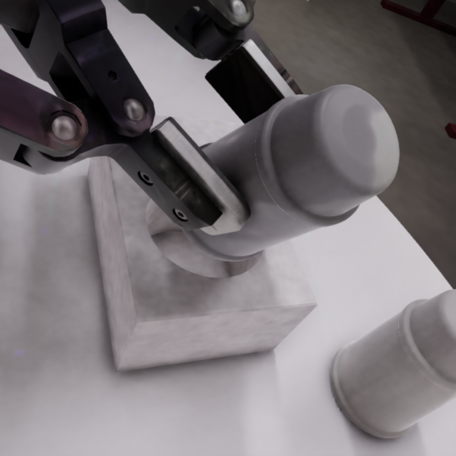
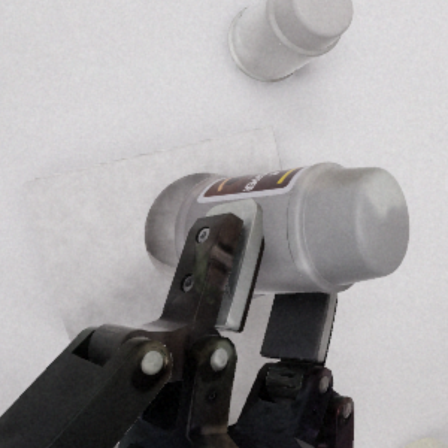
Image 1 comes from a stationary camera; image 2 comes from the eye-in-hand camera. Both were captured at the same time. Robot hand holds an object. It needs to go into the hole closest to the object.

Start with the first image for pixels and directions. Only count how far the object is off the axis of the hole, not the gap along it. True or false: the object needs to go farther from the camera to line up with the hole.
True
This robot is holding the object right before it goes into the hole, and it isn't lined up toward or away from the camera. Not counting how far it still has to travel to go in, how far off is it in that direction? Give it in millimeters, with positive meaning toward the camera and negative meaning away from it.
+2 mm
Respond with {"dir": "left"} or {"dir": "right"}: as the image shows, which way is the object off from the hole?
{"dir": "right"}
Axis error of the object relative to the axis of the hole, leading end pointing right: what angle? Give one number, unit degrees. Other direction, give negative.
-18
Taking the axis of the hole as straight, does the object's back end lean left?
no
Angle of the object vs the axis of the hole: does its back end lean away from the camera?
no
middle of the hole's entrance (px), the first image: (207, 224)
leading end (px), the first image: (226, 202)
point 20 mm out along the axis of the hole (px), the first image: (224, 191)
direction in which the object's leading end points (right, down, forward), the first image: [-0.48, 0.19, 0.86]
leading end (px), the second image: (223, 236)
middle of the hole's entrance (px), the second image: (205, 233)
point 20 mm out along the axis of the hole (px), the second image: (218, 242)
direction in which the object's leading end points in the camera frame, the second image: [-0.63, 0.22, 0.74]
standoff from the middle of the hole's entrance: 18 mm
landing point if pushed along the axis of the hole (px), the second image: (211, 228)
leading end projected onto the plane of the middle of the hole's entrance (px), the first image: (212, 230)
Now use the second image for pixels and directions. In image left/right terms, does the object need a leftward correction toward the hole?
Yes
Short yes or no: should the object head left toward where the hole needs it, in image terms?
Yes
